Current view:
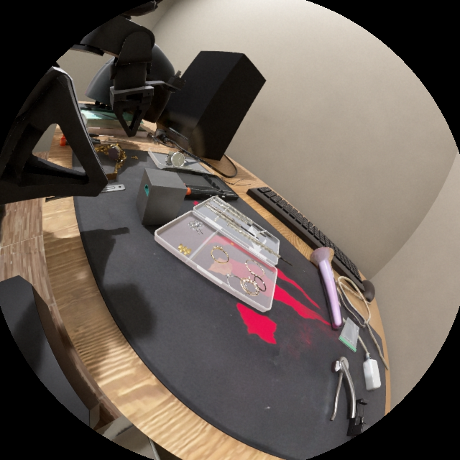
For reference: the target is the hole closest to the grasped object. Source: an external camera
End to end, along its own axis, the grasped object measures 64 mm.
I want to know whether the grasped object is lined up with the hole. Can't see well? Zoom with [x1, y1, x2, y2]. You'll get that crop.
[80, 140, 180, 240]
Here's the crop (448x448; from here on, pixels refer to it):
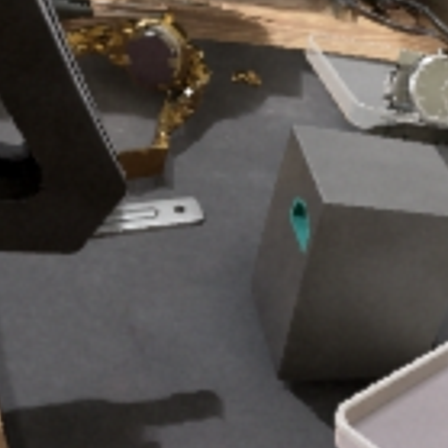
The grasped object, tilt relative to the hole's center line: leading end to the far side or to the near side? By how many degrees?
8 deg to the far side
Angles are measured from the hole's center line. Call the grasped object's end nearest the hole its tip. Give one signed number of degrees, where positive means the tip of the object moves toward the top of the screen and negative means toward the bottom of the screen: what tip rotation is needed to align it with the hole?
-9
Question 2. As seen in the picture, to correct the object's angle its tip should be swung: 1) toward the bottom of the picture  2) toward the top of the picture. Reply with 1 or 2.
1
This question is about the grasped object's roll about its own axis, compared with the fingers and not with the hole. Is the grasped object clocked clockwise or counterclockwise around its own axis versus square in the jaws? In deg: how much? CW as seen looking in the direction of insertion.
Hard to tell from this view: probably between 13 deg clockwise and 24 deg counterclockwise. I'd look again from closer, or from another side.
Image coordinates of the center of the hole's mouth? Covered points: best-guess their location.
(300, 219)
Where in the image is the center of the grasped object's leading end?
(201, 210)
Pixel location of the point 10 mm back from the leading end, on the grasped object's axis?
(148, 216)
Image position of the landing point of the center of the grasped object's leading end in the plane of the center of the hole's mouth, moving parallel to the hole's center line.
(304, 217)
